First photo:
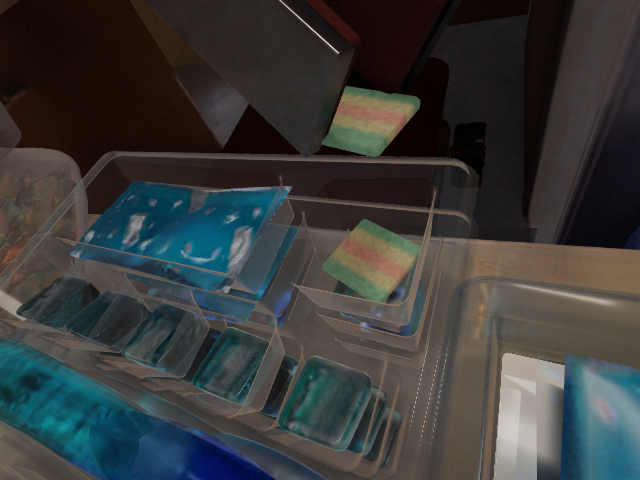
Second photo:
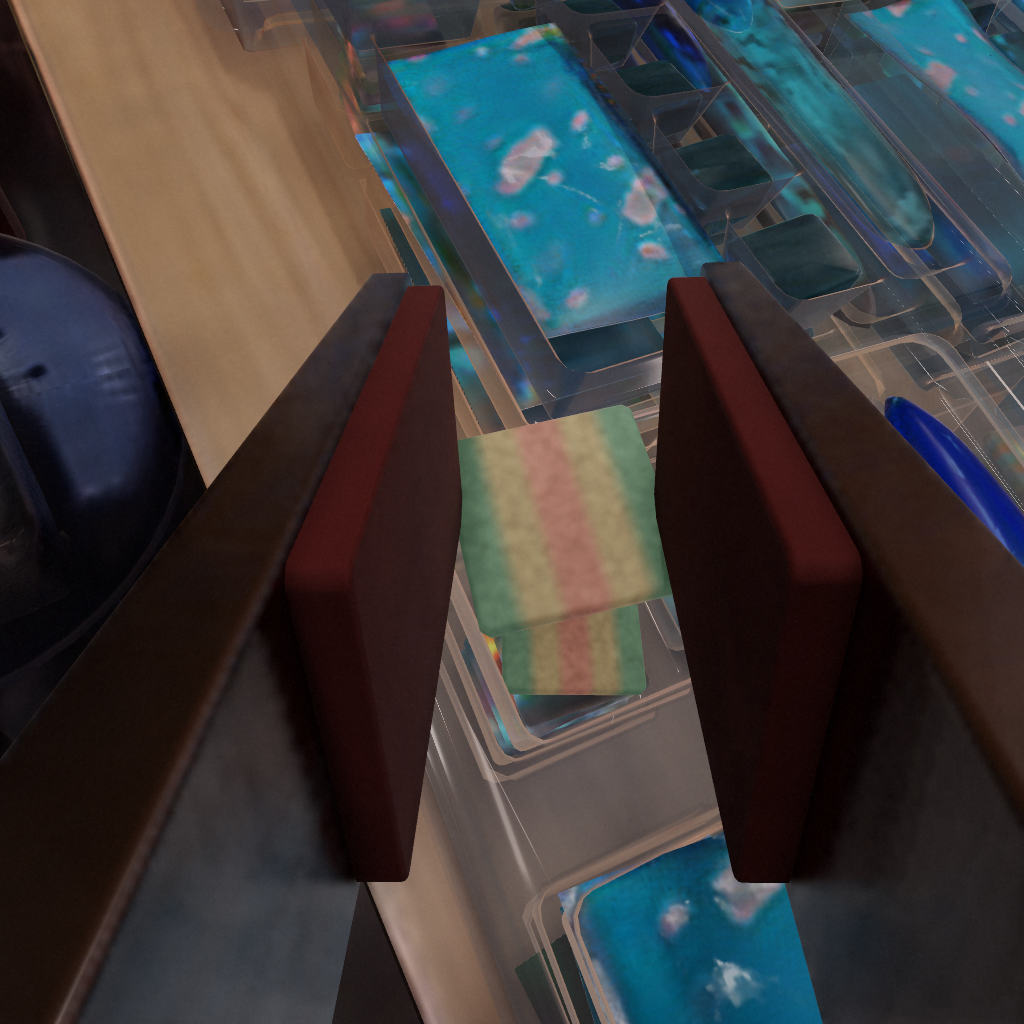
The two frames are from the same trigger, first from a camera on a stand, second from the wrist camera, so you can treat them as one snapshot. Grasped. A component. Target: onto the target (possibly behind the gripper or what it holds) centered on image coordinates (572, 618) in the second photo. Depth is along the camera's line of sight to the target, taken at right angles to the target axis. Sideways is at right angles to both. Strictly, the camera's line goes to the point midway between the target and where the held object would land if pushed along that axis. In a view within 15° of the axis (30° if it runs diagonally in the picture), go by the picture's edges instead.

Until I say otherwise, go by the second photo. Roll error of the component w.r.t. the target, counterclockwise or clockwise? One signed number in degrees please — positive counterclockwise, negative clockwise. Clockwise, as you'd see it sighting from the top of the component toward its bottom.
+11
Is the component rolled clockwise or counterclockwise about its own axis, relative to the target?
Counterclockwise
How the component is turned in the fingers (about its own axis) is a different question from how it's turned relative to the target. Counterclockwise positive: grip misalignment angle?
+13°
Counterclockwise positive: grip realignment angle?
-13°
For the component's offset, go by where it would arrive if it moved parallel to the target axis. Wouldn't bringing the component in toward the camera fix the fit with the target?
No
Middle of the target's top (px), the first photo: (370, 256)
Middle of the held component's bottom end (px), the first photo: (355, 123)
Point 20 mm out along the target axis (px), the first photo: (355, 213)
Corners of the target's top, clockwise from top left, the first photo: (363, 216), (424, 246), (378, 304), (319, 265)
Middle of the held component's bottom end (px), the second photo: (560, 521)
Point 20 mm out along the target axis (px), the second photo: (608, 563)
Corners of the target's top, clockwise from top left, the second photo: (499, 548), (633, 553), (649, 692), (504, 691)
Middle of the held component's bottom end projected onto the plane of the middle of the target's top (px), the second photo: (503, 639)
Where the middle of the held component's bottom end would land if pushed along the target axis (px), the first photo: (382, 226)
